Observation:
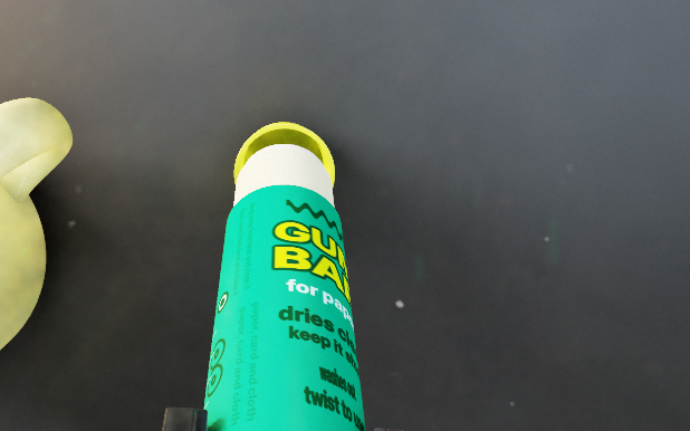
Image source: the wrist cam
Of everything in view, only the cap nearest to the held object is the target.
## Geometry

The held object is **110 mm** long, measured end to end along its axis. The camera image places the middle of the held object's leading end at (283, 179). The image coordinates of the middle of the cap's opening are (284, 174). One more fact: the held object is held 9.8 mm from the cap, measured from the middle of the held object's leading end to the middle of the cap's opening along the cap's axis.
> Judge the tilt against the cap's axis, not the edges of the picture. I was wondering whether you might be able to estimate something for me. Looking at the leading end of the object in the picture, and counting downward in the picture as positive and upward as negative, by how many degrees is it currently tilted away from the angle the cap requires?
-28°
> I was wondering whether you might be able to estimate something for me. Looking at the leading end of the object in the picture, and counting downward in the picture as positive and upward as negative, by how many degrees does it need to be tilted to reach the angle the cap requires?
+28°
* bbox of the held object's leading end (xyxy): [241, 142, 326, 213]
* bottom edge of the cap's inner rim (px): (283, 219)
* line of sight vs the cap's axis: 6°
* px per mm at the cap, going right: 3.3
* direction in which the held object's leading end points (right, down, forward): [0.05, -0.57, 0.82]
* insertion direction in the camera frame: [0.05, -0.11, 0.99]
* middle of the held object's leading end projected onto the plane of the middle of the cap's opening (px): (283, 175)
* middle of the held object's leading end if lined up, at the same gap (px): (284, 177)
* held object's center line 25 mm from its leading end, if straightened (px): (284, 191)
